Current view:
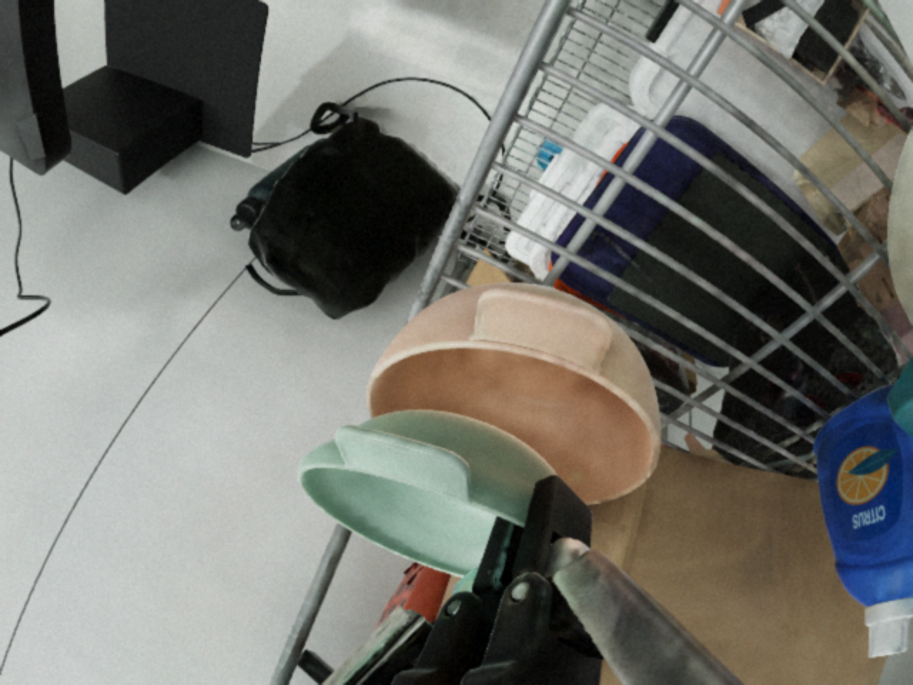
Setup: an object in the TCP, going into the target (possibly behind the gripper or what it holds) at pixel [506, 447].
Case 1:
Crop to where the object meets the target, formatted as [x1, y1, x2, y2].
[170, 175, 680, 685]
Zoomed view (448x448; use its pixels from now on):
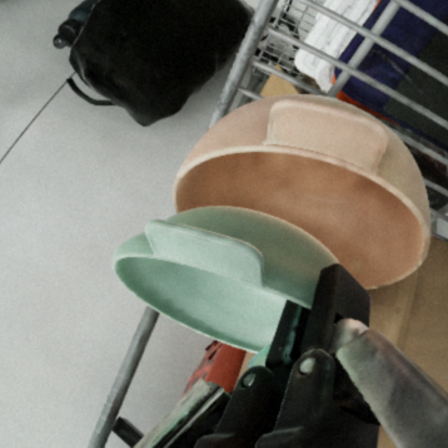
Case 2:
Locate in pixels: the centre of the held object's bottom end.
(258, 251)
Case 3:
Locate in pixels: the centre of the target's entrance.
(295, 239)
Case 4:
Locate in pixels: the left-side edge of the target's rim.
(176, 202)
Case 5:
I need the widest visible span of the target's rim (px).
253
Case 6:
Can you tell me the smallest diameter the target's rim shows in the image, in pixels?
126
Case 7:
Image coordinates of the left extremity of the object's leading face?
(183, 226)
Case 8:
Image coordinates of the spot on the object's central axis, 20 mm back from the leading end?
(245, 287)
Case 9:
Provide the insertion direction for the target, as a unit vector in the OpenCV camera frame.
[0.29, -0.73, 0.62]
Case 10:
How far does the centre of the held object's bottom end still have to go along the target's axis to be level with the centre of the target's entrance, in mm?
3.1 mm
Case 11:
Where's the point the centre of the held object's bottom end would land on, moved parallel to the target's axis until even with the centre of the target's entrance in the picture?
(259, 246)
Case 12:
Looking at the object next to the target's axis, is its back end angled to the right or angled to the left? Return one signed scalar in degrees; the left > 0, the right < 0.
+1
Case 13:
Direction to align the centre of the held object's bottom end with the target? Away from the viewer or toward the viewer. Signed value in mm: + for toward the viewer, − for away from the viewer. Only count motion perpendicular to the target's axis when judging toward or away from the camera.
+18.2
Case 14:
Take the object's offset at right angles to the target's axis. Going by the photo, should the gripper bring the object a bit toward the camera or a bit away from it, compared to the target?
A bit toward the camera, 18.2 mm.
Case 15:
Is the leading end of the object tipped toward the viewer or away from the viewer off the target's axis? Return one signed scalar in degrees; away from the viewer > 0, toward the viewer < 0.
0
